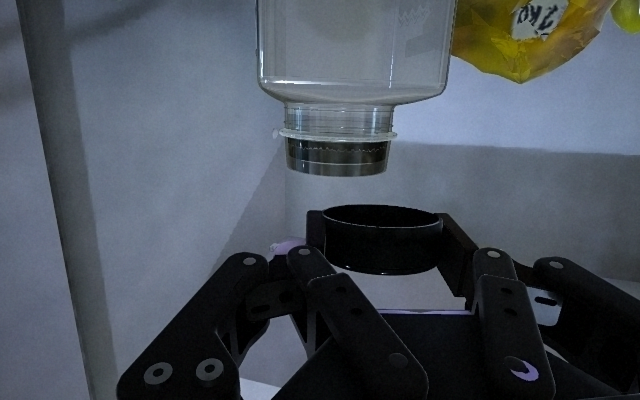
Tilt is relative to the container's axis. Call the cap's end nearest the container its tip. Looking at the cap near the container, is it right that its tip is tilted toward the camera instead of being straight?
No
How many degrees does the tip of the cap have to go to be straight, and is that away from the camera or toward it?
7°, toward the camera
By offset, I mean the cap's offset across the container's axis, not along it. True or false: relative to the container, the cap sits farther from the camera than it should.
False
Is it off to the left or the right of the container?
right
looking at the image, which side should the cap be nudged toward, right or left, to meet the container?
left
